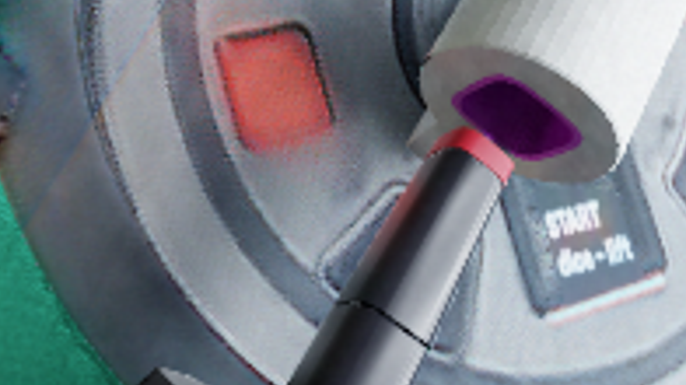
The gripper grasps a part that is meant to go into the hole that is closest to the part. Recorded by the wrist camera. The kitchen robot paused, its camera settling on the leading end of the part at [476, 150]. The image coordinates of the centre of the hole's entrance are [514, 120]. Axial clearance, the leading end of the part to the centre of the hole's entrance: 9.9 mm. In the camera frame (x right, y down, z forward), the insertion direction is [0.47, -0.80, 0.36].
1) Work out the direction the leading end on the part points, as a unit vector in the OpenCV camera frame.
[0.47, -0.79, 0.40]

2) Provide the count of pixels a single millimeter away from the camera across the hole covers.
2.9

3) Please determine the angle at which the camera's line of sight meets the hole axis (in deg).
59 degrees

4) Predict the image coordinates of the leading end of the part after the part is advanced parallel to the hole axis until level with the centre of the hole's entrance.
[499, 107]

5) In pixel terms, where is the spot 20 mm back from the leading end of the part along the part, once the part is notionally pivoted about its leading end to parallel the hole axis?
[425, 243]

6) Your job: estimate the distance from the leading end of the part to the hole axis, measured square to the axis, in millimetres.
4.0 mm
